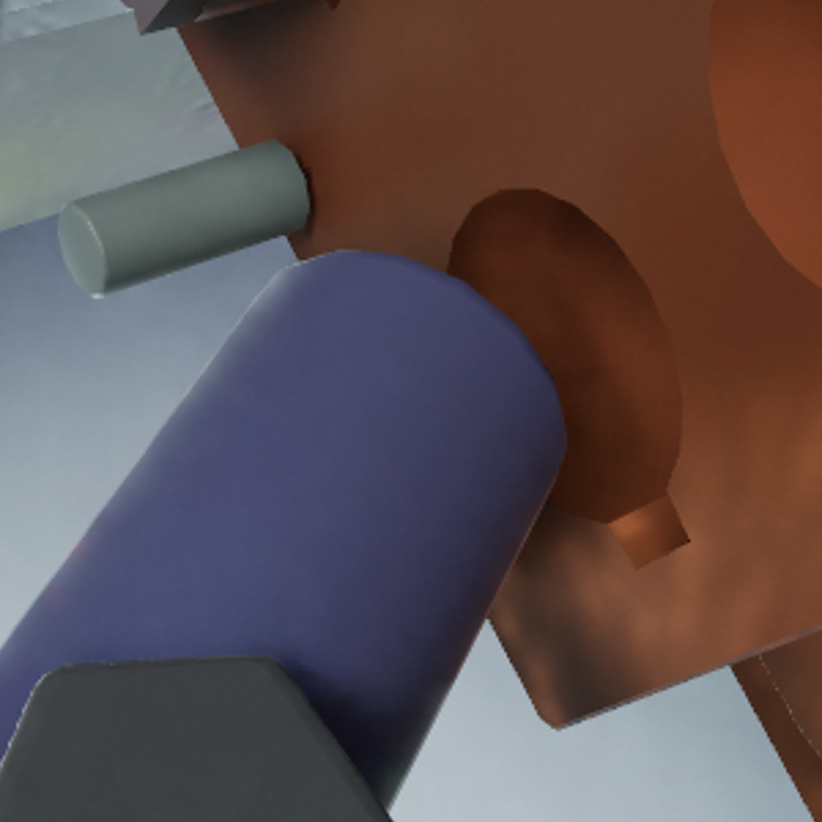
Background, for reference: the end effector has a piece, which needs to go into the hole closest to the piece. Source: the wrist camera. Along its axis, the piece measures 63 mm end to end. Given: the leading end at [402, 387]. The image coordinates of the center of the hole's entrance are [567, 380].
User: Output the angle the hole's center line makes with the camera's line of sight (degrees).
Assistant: 53°

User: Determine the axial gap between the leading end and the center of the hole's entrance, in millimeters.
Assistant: 13 mm

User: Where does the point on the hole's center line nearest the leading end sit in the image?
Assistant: [443, 434]

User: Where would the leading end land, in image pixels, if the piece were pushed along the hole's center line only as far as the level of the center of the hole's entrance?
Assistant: [525, 336]

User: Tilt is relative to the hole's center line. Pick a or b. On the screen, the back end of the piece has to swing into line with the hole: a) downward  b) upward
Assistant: b

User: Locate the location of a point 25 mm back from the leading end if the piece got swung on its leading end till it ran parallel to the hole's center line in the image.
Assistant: [134, 497]

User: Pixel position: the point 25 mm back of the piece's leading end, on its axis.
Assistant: [263, 614]

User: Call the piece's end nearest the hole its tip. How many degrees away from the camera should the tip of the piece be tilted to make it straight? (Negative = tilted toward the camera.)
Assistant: -14°

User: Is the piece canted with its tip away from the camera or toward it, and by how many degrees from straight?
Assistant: Tip away from the camera, 14°

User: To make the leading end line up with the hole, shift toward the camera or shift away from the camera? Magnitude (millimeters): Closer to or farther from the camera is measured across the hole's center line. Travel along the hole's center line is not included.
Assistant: Toward, 3 mm

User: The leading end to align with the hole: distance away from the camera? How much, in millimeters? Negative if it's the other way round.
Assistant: -3
